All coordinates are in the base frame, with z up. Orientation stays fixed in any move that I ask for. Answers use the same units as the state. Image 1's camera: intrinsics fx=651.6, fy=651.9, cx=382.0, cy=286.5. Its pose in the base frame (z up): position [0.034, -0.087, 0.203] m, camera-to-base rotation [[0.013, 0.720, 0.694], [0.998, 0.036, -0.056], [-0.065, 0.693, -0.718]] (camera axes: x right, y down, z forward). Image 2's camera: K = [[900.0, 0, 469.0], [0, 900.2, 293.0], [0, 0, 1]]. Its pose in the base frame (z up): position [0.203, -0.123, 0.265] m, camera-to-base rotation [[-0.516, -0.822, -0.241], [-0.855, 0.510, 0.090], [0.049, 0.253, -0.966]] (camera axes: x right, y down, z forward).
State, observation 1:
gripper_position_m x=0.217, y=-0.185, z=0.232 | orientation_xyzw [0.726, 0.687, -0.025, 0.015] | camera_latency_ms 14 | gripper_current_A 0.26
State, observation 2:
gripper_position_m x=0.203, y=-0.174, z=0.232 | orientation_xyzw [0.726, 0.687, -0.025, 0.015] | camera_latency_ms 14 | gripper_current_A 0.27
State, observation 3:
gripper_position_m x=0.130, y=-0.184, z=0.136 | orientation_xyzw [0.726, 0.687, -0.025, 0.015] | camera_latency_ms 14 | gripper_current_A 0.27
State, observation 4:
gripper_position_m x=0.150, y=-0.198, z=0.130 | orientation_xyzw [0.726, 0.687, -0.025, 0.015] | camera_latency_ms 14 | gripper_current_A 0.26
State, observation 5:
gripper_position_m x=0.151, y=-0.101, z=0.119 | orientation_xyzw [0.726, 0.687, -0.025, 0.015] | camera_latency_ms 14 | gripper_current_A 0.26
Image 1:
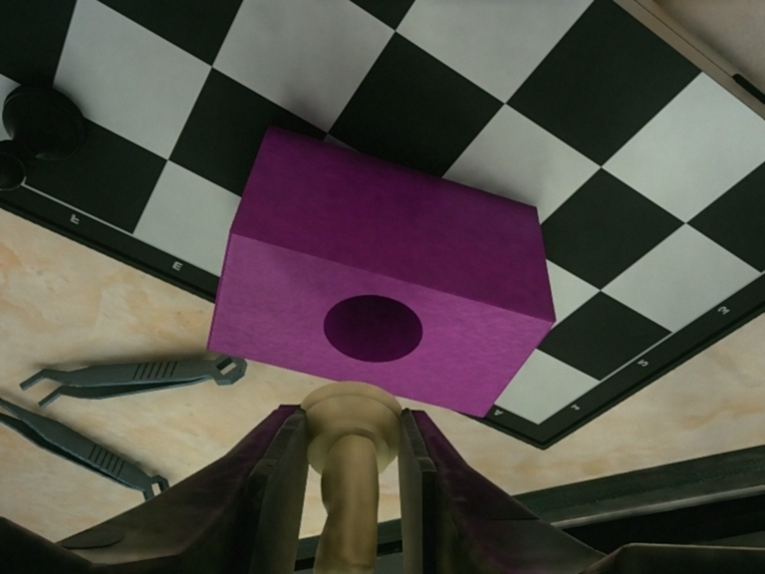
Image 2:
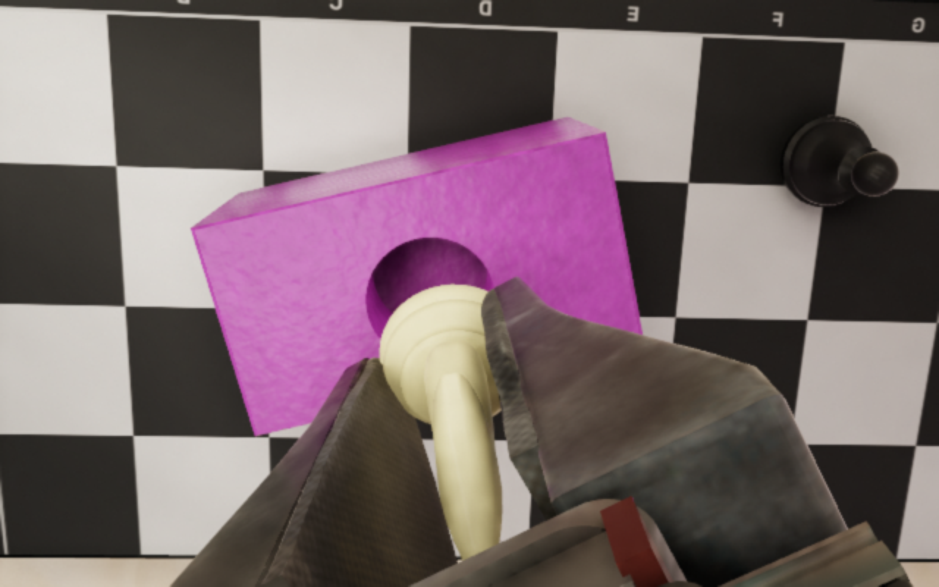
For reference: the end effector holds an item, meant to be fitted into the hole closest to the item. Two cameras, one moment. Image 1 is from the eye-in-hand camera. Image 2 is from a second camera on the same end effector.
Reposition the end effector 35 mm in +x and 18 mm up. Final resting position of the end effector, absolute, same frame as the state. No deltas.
x=0.186, y=-0.101, z=0.137

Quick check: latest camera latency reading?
14 ms

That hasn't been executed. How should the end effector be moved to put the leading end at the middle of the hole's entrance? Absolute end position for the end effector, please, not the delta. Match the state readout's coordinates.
x=0.153, y=-0.098, z=0.089
